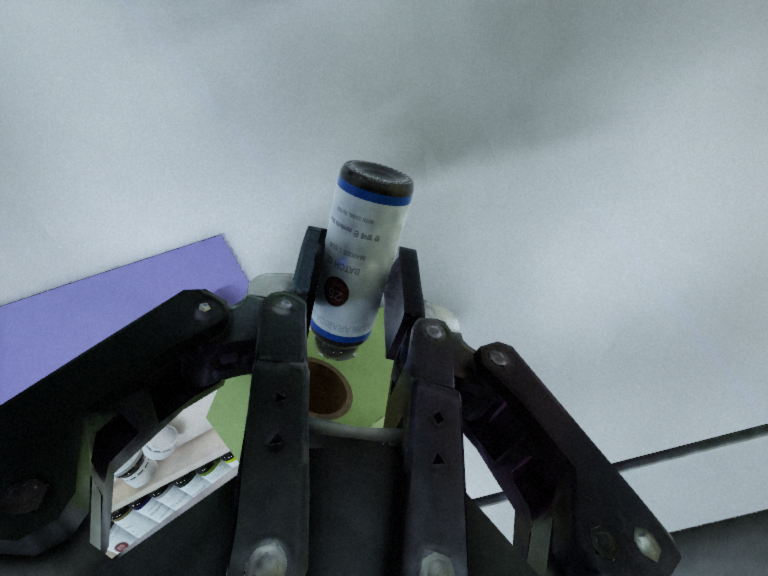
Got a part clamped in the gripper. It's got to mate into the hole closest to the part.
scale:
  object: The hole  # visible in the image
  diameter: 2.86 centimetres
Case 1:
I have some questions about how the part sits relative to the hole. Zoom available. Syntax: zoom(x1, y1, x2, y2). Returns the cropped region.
zoom(160, 80, 570, 490)
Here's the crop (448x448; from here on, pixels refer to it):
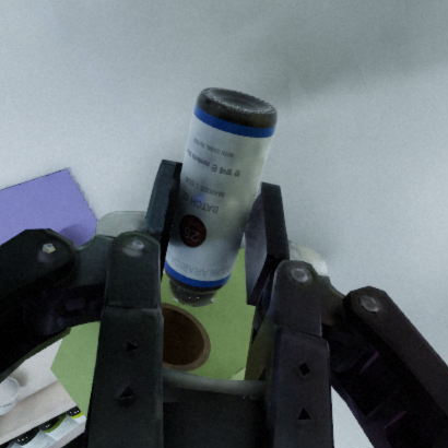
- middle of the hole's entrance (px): (170, 334)
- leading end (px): (192, 289)
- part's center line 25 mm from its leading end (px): (206, 232)
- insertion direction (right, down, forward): [-0.47, 0.78, 0.42]
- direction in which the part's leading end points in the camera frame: [-0.25, 0.84, 0.48]
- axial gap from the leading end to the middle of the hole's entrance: 23.9 mm
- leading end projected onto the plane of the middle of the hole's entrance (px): (166, 333)
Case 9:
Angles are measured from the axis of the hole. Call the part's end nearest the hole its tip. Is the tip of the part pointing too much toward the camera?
No
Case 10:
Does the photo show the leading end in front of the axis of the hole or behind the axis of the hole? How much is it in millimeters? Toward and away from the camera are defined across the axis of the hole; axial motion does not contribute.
0.8 mm in front
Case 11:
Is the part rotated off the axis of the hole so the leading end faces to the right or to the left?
right
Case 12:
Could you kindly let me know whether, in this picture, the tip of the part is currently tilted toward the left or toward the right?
The tip is tilted toward the right.
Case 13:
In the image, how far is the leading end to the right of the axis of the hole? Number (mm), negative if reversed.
-1.5
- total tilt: 13.2 degrees
